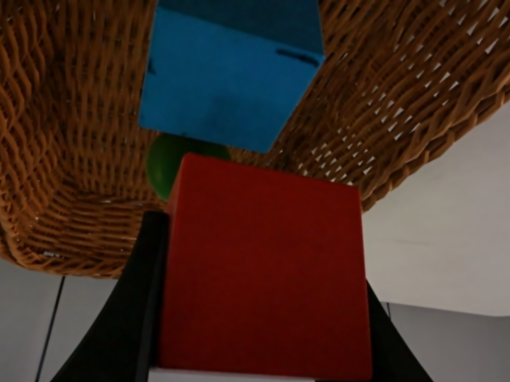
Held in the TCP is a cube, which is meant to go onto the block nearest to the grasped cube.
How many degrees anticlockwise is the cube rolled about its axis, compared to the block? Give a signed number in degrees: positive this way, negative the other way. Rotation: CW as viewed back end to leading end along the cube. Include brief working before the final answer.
Across its leading end, its midline runs from (170, 189) to (320, 216)
Matched to the block, that would run from (171, 189) to (320, 216)
So it's rolled about 1° anticlockwise
So: 1
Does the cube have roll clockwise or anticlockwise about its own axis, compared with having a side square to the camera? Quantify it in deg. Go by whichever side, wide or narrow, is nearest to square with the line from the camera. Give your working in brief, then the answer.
Across its leading end, its midline runs from (170, 189) to (320, 216)
Square to the camera, that would run from (171, 199) to (327, 208)
So it's rolled about 16° clockwise
So: Clockwise, 16°
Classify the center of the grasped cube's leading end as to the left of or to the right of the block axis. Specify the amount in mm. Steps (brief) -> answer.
Leading end at (249, 203), block at (222, 96)
Gap along the axis ≈ 32.8 mm
Pushed straight on, it lands at (250, 123)
Its miss has a component of 28.6 px to the right
Scale that way ≈ 2.94 px/mm
Offset = 28.6 / 2.94 = 9.7 mm
So: Right, 9.7 mm
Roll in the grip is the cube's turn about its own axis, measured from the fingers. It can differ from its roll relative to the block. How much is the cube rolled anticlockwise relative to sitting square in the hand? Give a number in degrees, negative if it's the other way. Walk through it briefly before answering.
Across its leading end, its midline runs from (170, 189) to (320, 216)
Square in the fingers, that would run from (170, 189) to (320, 216)
So it's rolled about 0°
So: 0
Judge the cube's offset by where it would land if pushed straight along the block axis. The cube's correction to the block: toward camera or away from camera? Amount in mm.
Toward camera, 12.5 mm.
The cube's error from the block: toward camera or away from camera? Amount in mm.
Away from camera, 12.5 mm.
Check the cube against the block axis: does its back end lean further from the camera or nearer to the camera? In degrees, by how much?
Further, 7°
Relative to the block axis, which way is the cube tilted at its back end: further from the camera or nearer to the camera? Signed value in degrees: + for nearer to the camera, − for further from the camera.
-7
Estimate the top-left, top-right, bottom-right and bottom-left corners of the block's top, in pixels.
(154, 7), (327, 58), (267, 156), (136, 128)
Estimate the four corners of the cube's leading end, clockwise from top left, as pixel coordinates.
(185, 149), (361, 185), (290, 238), (161, 218)
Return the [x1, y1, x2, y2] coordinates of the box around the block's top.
[136, 7, 327, 156]
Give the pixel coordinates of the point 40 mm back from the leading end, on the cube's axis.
(241, 338)
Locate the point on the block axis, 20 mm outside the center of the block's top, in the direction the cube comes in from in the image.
(219, 144)
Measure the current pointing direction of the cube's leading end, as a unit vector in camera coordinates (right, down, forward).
[0.05, -0.90, 0.42]
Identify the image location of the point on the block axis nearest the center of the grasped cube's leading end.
(217, 180)
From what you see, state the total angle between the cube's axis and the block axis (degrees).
7°
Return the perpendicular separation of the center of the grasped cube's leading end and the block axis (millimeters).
15.8 mm
